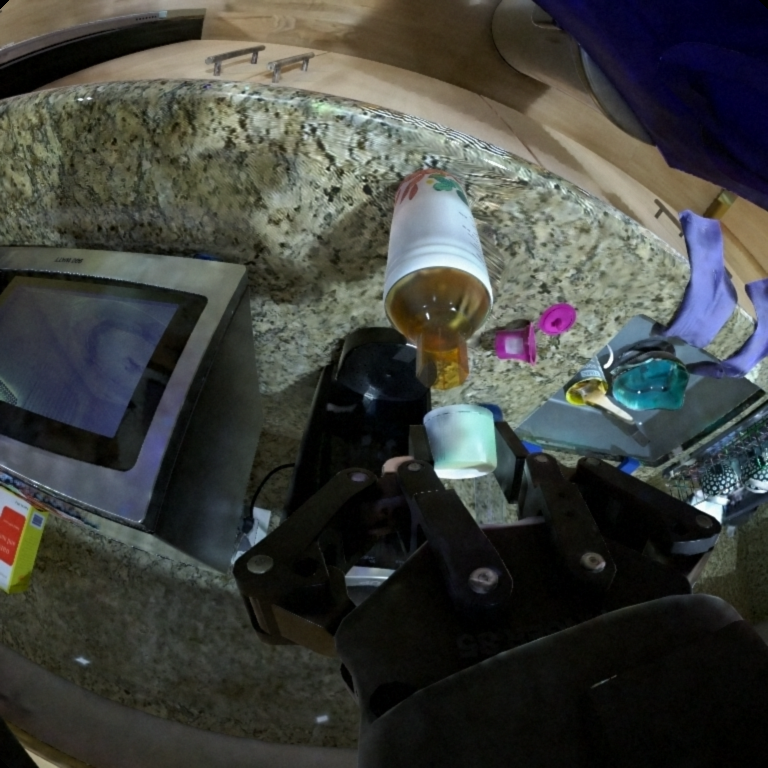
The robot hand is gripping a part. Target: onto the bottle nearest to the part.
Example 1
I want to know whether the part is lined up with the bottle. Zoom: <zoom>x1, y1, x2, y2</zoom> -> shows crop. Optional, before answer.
<zoom>340, 330, 550, 540</zoom>
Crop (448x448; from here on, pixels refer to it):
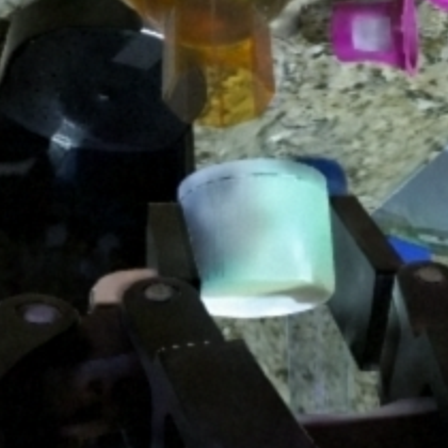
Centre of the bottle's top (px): (218, 96)
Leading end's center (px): (252, 188)
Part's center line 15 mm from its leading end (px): (254, 255)
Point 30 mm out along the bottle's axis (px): (221, 207)
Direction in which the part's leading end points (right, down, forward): [0.04, -0.88, 0.47]
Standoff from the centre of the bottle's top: 27.5 mm
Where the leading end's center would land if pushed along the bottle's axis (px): (246, 86)
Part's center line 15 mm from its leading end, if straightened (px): (254, 252)
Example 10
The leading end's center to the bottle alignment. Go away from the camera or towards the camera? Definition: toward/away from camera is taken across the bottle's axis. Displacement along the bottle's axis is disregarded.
Away
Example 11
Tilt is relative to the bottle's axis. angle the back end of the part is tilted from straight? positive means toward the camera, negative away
-8°
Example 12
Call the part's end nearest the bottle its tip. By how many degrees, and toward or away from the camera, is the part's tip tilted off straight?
8 degrees, toward the camera.
